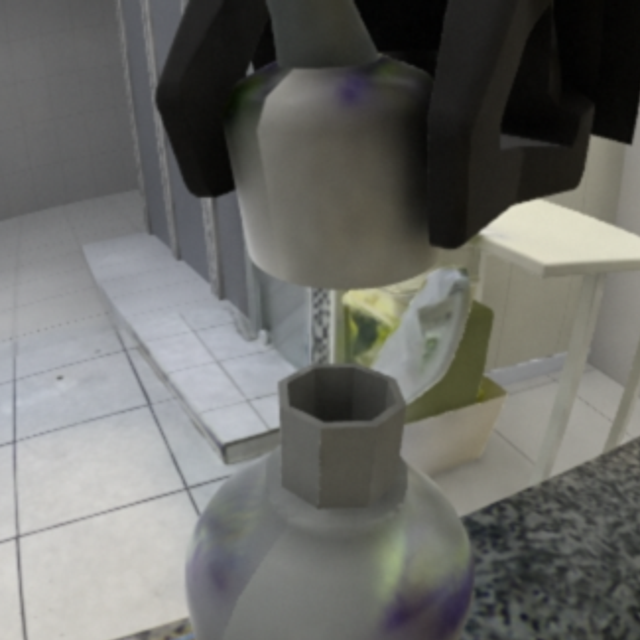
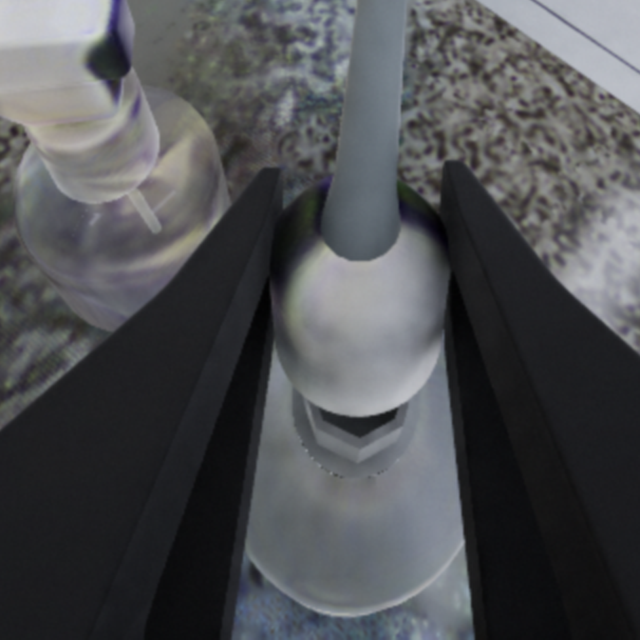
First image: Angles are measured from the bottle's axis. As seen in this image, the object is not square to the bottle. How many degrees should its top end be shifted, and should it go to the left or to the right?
3.1 degrees, to the right
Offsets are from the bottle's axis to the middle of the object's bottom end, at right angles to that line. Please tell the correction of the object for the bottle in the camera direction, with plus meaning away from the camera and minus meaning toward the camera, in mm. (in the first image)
+2 mm
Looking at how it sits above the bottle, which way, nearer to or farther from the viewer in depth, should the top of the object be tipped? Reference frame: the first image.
Away from the viewer
